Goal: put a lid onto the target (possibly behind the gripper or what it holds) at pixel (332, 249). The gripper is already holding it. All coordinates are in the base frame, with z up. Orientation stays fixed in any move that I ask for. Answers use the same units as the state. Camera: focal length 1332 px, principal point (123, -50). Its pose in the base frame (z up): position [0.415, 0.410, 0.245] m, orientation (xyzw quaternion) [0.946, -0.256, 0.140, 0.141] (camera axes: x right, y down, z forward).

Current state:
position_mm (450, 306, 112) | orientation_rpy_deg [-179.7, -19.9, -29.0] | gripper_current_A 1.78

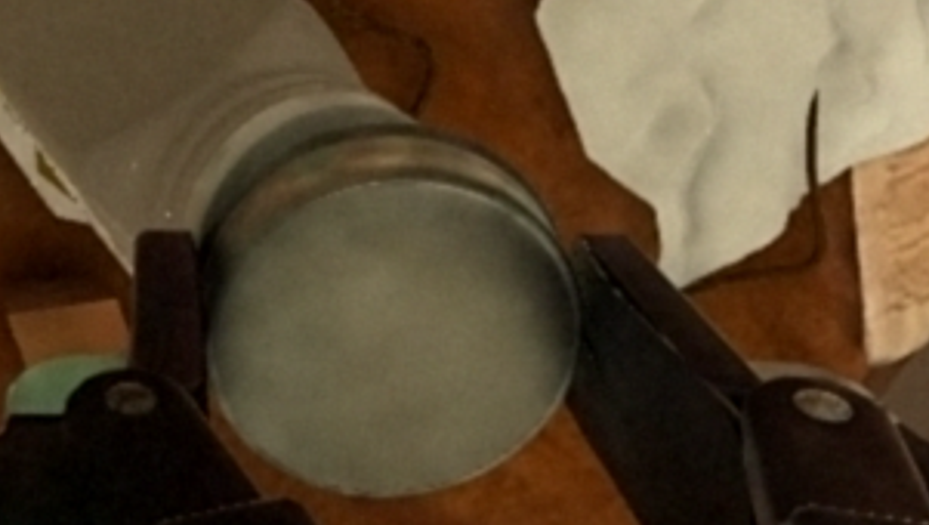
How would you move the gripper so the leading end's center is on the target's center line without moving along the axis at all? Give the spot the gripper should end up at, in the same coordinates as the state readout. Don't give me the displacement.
(450, 306, 112)
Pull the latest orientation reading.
[-179.7, -19.9, -29.0]
